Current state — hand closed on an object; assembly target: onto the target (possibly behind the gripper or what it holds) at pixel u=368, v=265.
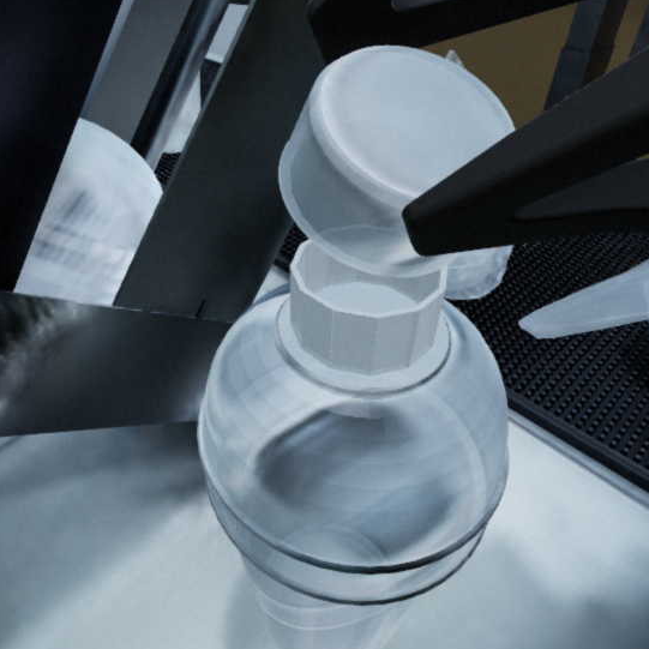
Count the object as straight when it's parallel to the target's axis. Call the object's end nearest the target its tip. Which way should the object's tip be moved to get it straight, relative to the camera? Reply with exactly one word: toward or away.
toward
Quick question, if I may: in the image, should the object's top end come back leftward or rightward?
It should come back 16° leftward.
